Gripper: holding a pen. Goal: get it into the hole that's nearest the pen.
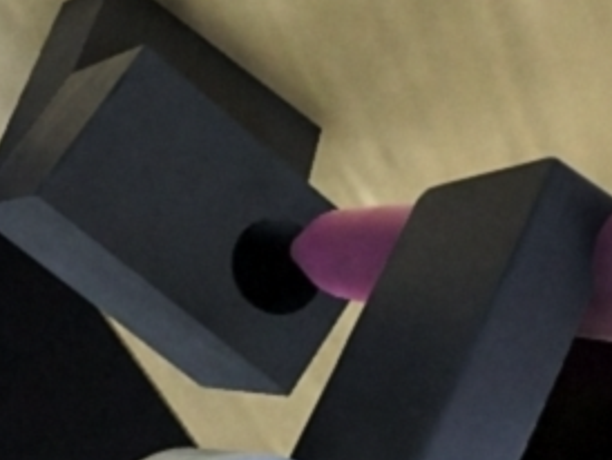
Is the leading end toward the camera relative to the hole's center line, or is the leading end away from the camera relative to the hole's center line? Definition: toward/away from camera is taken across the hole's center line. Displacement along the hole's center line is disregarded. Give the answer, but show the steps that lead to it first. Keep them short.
Leading end at (301, 250), hole at (277, 266)
Gap along the axis ≈ 10.2 mm
Pushed straight in, it lands at (264, 253)
Its miss has a component of 13.0 px toward the camera
Scale that way ≈ 7.59 px/mm
Offset = 13.0 / 7.59 = 1.7 mm
Answer: toward

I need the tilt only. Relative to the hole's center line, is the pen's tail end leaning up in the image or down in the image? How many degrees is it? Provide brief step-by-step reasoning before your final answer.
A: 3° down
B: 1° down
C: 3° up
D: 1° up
Leading end at (301, 250)
20 mm back along its center line: (367, 255)
If it were straight, that would be at (387, 244)
The difference has a component of 9.5 px down in the image
At about 9.76 px/mm, that's 9.5 / 9.76 = 1.0 mm
Its tail end leans asin(1.0 / 20) = 3° that way, so its leading end points up in the image
Answer: A

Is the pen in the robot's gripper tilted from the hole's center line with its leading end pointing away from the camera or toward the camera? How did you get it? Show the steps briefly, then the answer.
Leading end at (301, 250)
20 mm back along its center line: (367, 255)
If it were straight, that would be at (387, 244)
The difference has a component of 20.0 px toward the camera
At about 8.55 px/mm, that's 20.0 / 8.55 = 2.3 mm
Its tail end leans asin(2.3 / 20) = 7° that way, so its leading end points away from the camera
Answer: away

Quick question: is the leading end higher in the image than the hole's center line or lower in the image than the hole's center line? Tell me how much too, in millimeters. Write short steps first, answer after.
Leading end at (301, 250), hole at (277, 266)
Gap along the axis ≈ 10.2 mm
Pushed straight in, it lands at (264, 253)
Its miss has a component of 13.5 px up in the image
Scale that way ≈ 8.37 px/mm
Offset = 13.5 / 8.37 = 1.6 mm
Answer: 1.6 mm higher

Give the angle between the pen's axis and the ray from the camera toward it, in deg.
20

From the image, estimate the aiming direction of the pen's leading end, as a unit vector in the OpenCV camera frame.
[-0.37, 0.01, 0.93]

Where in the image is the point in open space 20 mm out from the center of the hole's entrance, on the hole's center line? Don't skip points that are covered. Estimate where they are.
(356, 261)

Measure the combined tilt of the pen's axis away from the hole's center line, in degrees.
7
